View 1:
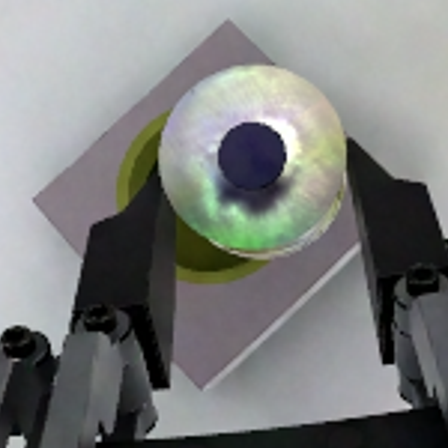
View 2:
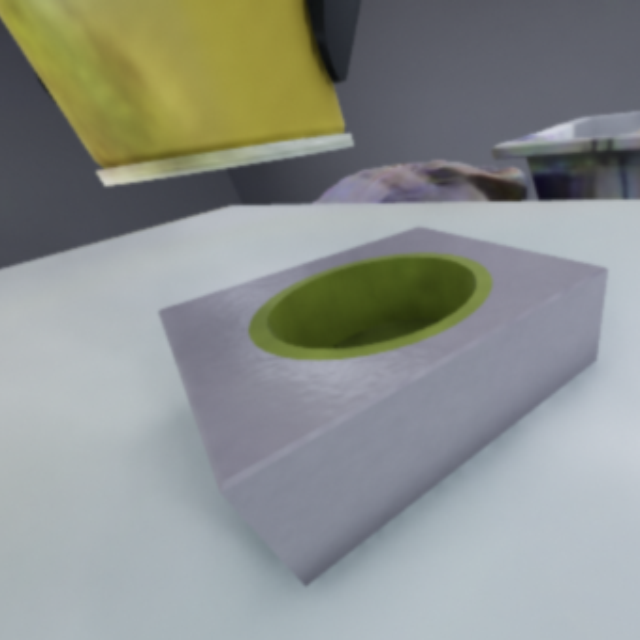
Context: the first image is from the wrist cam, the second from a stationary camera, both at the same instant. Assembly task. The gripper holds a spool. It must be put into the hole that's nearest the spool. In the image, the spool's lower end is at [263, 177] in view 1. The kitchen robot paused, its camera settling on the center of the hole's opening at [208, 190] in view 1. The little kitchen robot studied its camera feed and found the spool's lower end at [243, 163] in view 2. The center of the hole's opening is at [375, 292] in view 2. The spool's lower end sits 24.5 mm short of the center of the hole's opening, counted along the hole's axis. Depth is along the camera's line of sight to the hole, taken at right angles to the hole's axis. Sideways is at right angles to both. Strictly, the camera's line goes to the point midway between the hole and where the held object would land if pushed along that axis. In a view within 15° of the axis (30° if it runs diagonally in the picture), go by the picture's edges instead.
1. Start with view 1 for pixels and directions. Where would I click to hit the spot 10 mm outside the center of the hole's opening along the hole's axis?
[202, 184]

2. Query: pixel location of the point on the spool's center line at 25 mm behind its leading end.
[253, 158]

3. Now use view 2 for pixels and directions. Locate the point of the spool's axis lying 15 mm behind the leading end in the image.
[190, 43]

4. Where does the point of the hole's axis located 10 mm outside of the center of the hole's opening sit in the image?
[360, 243]

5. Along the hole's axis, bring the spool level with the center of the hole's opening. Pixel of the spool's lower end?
[301, 297]

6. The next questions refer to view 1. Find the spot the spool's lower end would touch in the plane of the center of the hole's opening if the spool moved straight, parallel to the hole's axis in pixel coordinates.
[273, 193]

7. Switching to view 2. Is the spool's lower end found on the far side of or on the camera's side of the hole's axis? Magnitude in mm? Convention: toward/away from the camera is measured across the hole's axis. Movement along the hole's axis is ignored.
Far side, 8.2 mm

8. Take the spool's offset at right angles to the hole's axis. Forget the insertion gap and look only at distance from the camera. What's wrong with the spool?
Too far from the camera.

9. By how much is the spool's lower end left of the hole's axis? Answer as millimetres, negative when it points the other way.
+14.3

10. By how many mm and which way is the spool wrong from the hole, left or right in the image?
14.3 mm left

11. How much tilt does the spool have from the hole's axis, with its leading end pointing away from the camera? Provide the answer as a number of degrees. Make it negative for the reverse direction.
-1

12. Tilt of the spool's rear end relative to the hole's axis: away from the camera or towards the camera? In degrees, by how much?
Away, 1°

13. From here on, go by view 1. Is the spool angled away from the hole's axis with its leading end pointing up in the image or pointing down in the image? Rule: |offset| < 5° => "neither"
neither
